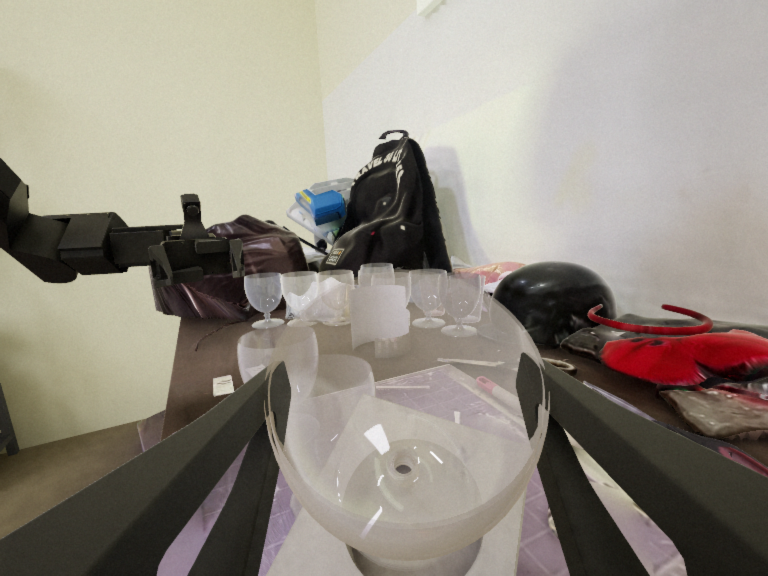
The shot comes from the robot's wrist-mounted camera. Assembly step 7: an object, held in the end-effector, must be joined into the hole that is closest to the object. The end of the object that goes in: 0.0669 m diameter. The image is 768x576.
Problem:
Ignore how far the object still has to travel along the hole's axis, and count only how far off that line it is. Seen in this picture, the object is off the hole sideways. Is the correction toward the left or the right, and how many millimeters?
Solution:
Toward the right, 1.9 mm

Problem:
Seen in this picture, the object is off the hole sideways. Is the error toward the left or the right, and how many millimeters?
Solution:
Toward the left, 1.9 mm

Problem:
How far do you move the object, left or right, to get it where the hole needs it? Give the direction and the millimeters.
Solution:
1.9 mm right

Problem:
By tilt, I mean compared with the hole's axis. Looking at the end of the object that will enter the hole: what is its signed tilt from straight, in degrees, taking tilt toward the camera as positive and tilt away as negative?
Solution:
-8°

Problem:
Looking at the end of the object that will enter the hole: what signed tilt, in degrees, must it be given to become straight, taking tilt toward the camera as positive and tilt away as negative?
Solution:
8°

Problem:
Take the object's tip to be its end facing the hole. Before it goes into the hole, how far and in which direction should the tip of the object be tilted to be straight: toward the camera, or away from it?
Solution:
8° toward the camera

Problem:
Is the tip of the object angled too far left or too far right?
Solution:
Too far left

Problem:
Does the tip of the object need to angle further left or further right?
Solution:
Further right

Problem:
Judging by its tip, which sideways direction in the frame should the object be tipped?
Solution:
Right

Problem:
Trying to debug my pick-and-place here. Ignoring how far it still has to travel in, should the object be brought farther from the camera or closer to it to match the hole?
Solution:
Closer

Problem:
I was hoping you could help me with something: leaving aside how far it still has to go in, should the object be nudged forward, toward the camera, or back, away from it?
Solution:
forward

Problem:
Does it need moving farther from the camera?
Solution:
No.
